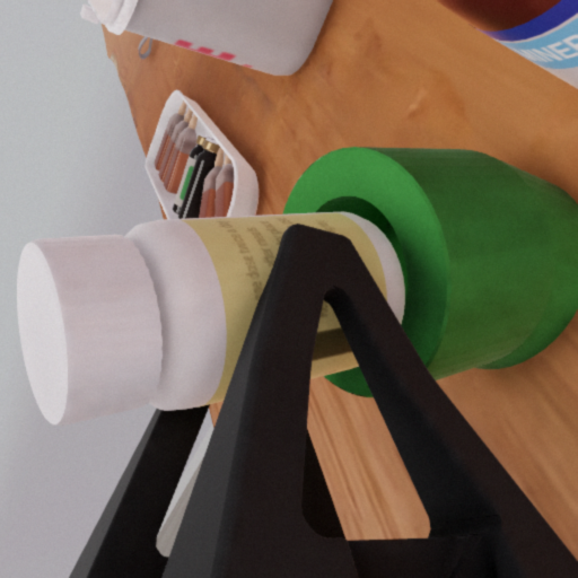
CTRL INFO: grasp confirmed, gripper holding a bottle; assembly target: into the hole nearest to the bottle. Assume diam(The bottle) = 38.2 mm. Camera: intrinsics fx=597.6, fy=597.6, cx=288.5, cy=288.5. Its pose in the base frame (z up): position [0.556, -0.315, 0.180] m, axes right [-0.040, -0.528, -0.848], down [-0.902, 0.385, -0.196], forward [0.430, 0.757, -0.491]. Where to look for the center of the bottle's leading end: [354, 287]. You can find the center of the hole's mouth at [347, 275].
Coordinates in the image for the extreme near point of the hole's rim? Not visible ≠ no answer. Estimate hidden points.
[406, 264]
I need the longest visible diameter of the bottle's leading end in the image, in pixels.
146 px
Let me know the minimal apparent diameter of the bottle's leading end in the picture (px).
98 px
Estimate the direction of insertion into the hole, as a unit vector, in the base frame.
[0.33, -0.02, -0.94]
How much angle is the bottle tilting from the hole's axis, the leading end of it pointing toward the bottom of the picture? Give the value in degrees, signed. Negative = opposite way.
1
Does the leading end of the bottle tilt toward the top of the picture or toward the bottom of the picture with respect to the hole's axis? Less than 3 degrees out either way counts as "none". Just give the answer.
none
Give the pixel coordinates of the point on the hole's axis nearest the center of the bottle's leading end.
[343, 275]
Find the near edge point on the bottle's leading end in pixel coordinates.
[408, 280]
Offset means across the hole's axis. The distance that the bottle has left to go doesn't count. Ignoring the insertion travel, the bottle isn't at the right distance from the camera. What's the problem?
It's too close to the camera.
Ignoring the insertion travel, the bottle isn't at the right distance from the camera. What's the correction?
Move it farther from the camera.
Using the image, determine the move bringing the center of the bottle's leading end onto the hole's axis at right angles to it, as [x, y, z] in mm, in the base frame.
[4.1, 2.2, 1.4]
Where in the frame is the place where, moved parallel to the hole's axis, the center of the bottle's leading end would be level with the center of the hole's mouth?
[358, 287]
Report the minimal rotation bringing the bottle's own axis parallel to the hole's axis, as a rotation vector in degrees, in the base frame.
[0, -1, 0]
